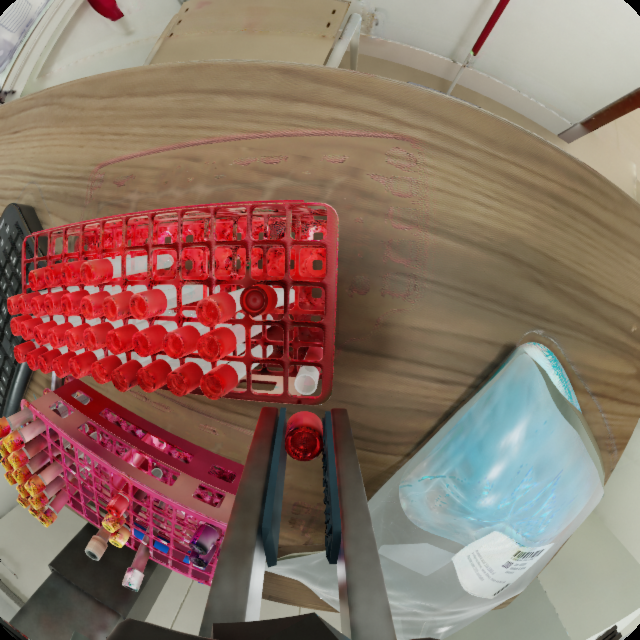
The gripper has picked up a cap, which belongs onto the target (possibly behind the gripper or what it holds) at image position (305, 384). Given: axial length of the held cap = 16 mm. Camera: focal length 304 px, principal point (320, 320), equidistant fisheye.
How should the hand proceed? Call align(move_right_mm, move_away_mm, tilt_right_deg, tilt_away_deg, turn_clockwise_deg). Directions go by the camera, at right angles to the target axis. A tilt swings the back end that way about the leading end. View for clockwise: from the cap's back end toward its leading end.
align(-4.3, -6.0, -3, 7, 0)
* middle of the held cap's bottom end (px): (304, 427)
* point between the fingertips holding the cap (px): (304, 429)
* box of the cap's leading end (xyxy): [286, 410, 322, 443]
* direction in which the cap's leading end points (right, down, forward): [-0.03, -0.04, 1.00]
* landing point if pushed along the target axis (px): (311, 397)
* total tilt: 8°
